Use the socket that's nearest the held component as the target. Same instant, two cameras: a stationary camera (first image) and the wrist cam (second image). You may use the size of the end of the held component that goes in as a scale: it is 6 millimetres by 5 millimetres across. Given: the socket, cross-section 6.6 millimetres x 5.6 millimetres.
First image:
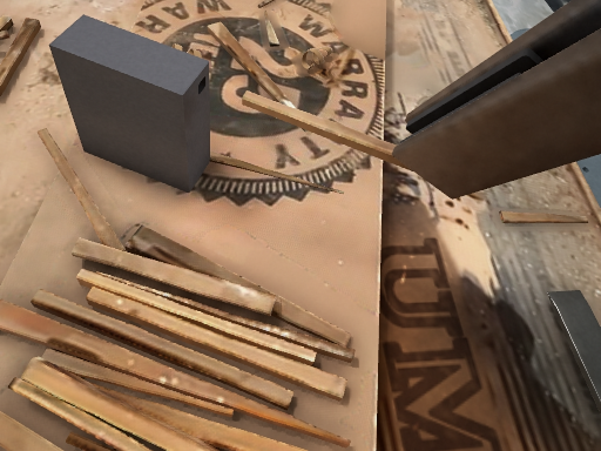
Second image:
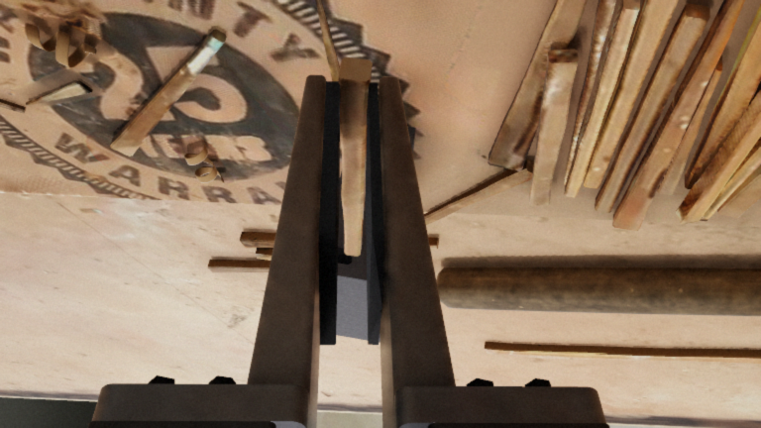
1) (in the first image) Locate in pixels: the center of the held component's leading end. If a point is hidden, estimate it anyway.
(244, 97)
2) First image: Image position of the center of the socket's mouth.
(202, 85)
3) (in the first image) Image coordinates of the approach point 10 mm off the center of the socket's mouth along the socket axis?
(224, 93)
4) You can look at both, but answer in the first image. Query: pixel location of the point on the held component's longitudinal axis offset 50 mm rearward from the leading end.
(365, 143)
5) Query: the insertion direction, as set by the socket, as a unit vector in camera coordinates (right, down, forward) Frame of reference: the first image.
[-0.93, -0.37, 0.08]
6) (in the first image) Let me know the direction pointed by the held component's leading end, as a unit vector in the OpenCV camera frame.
[-0.92, -0.37, 0.09]
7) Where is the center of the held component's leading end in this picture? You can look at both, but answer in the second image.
(353, 249)
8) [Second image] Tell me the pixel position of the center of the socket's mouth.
(342, 255)
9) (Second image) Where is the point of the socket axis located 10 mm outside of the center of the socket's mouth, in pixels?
(342, 242)
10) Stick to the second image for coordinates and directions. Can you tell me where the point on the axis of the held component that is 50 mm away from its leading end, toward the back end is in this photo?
(353, 166)
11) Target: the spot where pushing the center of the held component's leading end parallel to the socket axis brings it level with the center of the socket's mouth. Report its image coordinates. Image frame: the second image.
(353, 276)
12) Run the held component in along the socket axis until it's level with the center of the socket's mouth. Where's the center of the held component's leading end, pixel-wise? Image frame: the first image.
(196, 79)
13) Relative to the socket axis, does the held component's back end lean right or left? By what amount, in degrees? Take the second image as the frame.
right, 1°
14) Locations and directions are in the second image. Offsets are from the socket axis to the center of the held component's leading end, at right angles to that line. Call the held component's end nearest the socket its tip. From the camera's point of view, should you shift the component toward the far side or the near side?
The far side
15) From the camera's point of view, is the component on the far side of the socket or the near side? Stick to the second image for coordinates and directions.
The near side
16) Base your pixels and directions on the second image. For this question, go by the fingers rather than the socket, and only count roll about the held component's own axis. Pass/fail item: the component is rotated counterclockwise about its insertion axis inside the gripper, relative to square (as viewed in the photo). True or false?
False
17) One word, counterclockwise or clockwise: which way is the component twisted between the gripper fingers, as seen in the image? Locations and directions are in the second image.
clockwise
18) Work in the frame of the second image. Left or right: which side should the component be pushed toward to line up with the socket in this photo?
left
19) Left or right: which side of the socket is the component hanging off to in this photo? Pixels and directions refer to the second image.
right
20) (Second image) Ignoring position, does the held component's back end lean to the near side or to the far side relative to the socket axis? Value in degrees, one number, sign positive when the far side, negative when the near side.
-1
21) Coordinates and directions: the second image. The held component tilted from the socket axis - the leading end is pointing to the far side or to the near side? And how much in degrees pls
far side, 1°
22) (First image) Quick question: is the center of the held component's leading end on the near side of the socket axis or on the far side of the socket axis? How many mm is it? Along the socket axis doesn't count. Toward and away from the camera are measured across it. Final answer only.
near side, 8.1 mm
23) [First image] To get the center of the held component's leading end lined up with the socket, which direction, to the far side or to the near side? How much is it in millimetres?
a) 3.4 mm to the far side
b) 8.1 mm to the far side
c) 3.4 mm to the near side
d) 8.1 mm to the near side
b
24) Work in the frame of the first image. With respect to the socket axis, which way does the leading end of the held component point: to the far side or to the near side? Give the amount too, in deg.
far side, 1°
